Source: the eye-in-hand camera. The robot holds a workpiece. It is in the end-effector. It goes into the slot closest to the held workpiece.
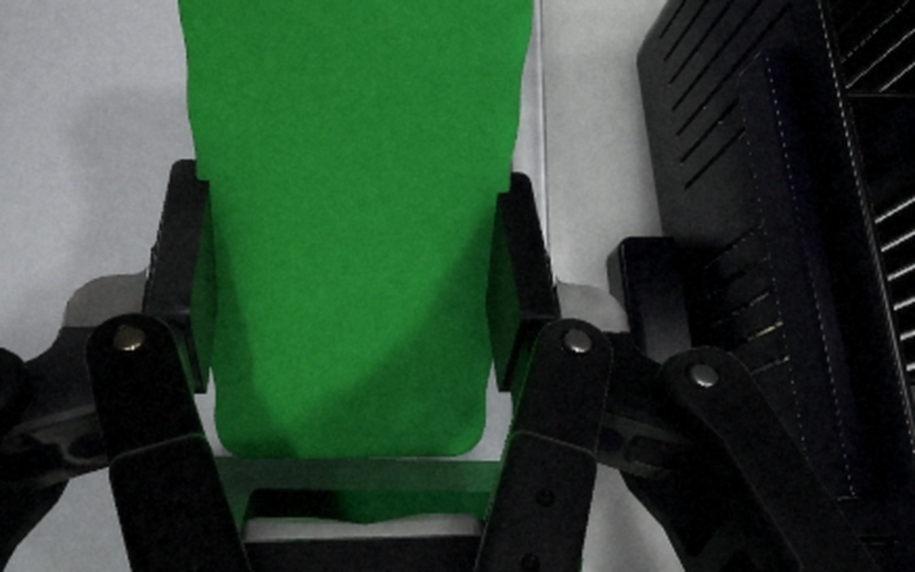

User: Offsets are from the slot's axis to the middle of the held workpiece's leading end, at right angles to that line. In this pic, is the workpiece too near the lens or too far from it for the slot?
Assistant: Too far

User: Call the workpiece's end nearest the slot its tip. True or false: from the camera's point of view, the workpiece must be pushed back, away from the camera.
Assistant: False

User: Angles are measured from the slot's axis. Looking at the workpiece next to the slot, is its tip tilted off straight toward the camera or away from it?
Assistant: Its tip is tilted off away from the camera.

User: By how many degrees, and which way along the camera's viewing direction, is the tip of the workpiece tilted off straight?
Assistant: 14.5° away from the camera

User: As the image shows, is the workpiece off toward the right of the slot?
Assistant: No

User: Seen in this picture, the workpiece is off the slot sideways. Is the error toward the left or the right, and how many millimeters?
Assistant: Toward the left, 6 mm
